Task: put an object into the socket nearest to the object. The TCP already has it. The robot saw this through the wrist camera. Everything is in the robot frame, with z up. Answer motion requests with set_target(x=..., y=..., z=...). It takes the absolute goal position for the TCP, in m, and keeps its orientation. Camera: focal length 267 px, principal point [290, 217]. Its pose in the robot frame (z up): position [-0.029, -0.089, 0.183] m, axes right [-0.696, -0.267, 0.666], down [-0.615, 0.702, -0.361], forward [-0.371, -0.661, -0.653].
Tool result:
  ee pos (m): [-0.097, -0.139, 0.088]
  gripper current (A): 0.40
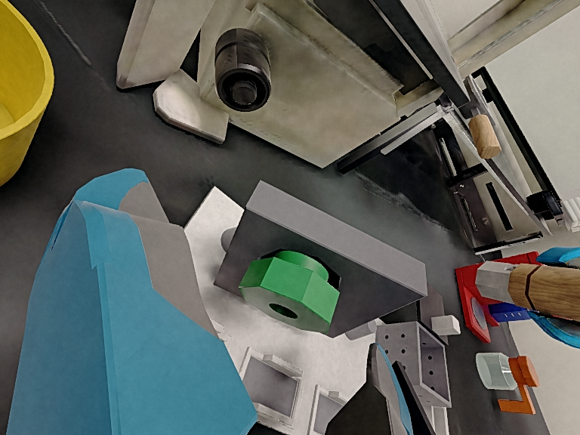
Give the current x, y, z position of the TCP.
[-0.097, -0.139, 0.088]

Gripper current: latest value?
0.40 A

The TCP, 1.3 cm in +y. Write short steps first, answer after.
Now at [-0.097, -0.139, 0.088]
Move by [0.000, 0.013, 0.000]
x: -0.097 + 0.000 = -0.097
y: -0.139 + 0.013 = -0.126
z: 0.088 + 0.000 = 0.088
=> set_target(x=-0.097, y=-0.126, z=0.088)

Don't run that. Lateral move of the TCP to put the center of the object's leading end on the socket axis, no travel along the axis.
set_target(x=-0.108, y=-0.139, z=0.073)
